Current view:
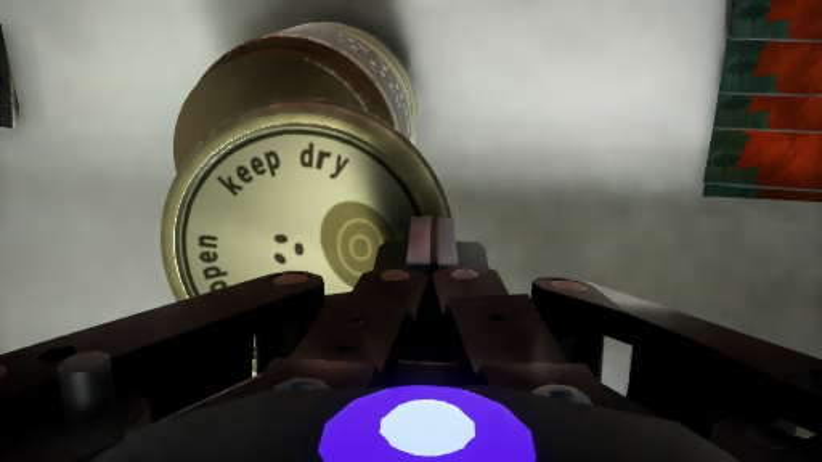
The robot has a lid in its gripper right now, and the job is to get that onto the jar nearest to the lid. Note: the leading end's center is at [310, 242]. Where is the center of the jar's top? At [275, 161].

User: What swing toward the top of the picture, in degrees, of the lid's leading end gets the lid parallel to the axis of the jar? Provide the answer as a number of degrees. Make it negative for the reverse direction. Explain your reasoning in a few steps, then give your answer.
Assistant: Leading end at [310, 242]
10 mm back along its center line: [302, 254]
If it were straight, that would be at [300, 257]
The difference has a component of 2.6 px toward the top of the picture
At about 3.86 px/mm, that's 2.6 / 3.86 = 0.7 mm
Its rear end leans asin(0.7 / 10) = 4° that way, so its leading end points toward the bottom of the picture
Answer: +4
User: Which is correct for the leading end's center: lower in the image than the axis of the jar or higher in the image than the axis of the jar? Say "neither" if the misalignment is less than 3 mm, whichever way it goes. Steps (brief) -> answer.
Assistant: Leading end at [310, 242], jar at [275, 161]
Gap along the axis ≈ 46.5 mm
Pushed straight on, it lands at [345, 190]
Its miss has a component of 26.8 px toward the bottom of the picture
Scale that way ≈ 3.09 px/mm
Offset = 26.8 / 3.09 = 8.7 mm
Answer: Lower
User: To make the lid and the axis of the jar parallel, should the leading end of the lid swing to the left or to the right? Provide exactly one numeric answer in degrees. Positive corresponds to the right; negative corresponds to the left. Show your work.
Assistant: Leading end at [310, 242]
10 mm back along its center line: [302, 254]
If it were straight, that would be at [300, 257]
The difference has a component of 2.2 px to the right
At about 4.07 px/mm, that's 2.2 / 4.07 = 0.5 mm
Its rear end leans asin(0.5 / 10) = 3° that way, so its leading end points to the left
Answer: +3
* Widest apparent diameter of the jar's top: 216 px
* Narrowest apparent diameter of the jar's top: 197 px
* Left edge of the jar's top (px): [172, 158]
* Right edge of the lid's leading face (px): [454, 245]
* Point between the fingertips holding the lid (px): [432, 253]
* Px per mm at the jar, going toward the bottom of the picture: 3.1
